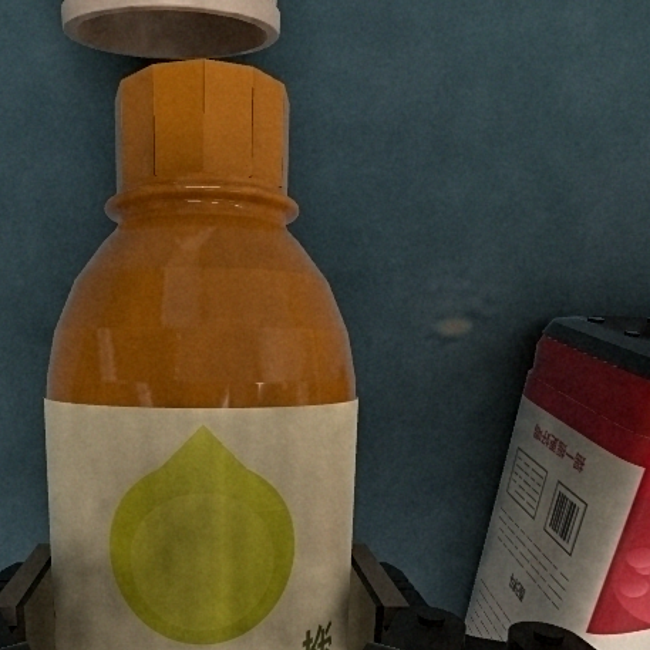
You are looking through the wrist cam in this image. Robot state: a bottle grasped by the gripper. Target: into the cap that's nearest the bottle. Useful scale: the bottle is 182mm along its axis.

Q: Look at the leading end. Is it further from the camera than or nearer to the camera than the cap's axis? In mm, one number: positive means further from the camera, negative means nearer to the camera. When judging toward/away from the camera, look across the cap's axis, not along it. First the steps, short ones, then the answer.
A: Leading end at [202, 102], cap at [172, 37]
Gap along the axis ≈ 10.6 mm
Pushed straight in, it lands at [202, 39]
Its miss has a component of 1.8 px further from the camera
Scale that way ≈ 1.23 px/mm
Offset = 1.8 / 1.23 = 1.5 mm
Answer: 1.5

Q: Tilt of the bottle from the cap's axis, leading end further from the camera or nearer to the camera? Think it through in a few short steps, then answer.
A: If it were straight, the bottle would be seen about 83° from end-on
It's seen about 69° from end-on
Its tail end leans 83 - 69 = 14° nearer to the camera, so its leading end points further from the camera
Answer: further

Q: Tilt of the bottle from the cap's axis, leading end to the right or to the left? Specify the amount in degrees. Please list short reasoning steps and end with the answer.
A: Leading end at [202, 102]
50 mm back along its center line: [202, 351]
If it were straight, that would be at [202, 344]
The difference has a component of 1.4 px to the left
At about 4.38 px/mm, that's 1.4 / 4.38 = 0.3 mm
Its tail end leans asin(0.3 / 50) = 0° that way
Answer: 0°

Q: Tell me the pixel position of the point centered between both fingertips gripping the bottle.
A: [202, 578]

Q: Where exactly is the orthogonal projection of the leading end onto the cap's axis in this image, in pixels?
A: [173, 100]

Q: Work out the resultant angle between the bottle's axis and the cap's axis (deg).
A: 14°
